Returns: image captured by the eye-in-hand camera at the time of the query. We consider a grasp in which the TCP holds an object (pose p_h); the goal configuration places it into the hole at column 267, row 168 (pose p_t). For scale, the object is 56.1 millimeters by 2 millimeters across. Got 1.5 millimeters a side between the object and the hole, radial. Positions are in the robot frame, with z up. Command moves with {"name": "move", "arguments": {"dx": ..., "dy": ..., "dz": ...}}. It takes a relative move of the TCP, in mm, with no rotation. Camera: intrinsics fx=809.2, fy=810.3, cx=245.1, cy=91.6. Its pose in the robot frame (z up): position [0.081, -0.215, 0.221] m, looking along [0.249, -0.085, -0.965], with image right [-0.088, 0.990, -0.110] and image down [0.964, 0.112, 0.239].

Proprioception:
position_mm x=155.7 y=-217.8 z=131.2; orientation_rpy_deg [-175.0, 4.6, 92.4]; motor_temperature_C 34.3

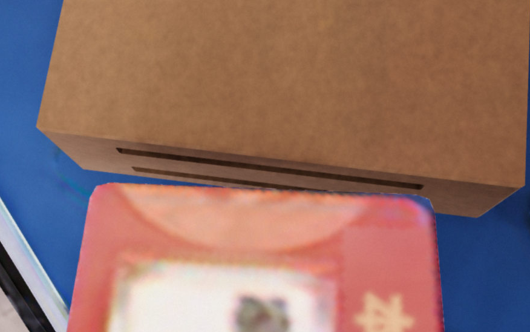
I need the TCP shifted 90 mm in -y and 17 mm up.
{"name": "move", "arguments": {"dx": 0.0, "dy": -90.0, "dz": 17.0}}

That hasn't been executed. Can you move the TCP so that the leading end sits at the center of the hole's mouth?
{"name": "move", "arguments": {"dx": 3.8, "dy": -0.4, "dz": -21.5}}

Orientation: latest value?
[-175.0, 4.6, 92.4]
